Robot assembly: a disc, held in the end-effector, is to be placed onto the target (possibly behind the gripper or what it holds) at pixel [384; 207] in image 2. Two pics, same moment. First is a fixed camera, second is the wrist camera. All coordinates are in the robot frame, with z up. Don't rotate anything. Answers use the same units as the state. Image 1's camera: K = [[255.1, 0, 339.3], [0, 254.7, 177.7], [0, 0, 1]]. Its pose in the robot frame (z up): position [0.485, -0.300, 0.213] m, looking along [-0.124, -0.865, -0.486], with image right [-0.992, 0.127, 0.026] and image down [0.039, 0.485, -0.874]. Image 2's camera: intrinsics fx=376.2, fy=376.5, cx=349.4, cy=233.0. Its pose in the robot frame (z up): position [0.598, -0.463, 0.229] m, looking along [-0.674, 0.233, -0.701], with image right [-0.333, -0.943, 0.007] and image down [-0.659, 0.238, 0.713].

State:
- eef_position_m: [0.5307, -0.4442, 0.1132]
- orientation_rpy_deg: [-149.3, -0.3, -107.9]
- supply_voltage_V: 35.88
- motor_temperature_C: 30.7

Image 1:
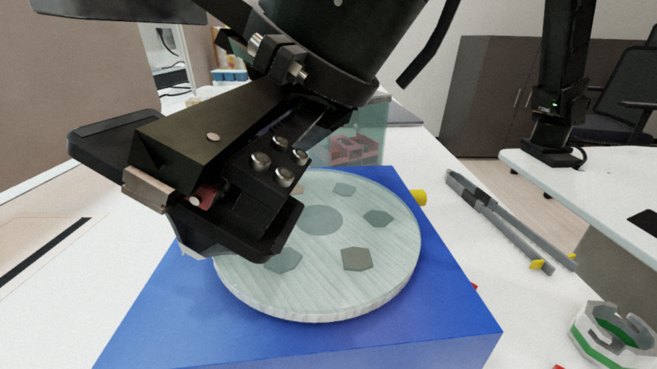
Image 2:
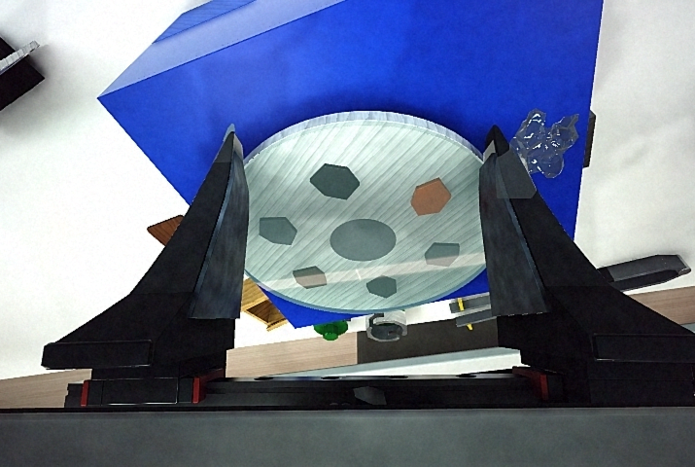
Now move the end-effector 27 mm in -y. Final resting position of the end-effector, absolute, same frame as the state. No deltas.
[0.5307, -0.4712, 0.1132]
